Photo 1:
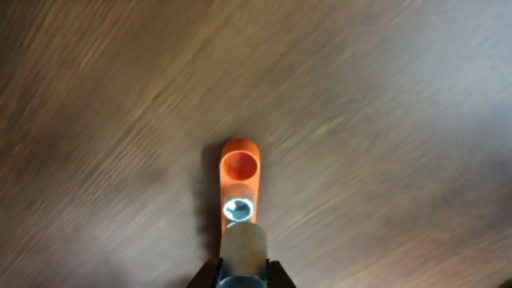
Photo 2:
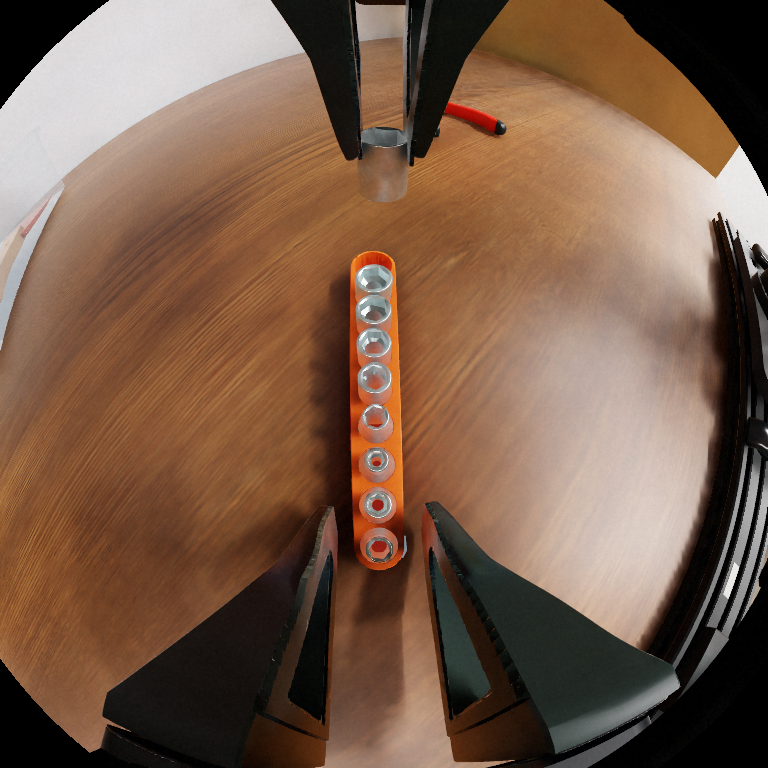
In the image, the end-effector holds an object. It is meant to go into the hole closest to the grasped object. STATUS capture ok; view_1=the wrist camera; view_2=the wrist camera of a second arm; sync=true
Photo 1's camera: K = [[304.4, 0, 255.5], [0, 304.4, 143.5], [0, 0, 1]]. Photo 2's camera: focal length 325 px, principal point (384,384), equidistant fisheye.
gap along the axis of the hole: 40 mm
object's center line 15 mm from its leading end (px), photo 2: (383,151)
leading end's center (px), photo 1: (244,236)
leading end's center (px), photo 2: (382,190)
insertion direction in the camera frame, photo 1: [-0.01, -0.51, 0.86]
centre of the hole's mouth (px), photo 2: (372,265)
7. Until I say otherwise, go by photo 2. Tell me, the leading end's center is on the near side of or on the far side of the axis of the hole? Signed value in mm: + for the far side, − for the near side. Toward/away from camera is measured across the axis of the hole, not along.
-2
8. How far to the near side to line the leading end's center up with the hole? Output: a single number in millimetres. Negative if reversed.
-2
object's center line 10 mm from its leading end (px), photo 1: (243,260)
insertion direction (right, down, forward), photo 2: [-0.02, 0.38, 0.93]
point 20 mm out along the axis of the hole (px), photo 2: (372,229)
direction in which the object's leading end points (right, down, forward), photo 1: [-0.01, -0.51, 0.86]
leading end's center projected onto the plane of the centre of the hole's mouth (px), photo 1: (246,171)
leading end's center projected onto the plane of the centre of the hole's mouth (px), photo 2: (380,268)
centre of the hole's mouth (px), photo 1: (239,166)
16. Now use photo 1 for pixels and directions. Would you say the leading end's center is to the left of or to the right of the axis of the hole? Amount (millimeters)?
3 mm right
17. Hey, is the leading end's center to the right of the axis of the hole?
yes
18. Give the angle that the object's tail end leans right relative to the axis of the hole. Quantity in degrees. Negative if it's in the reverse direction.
0
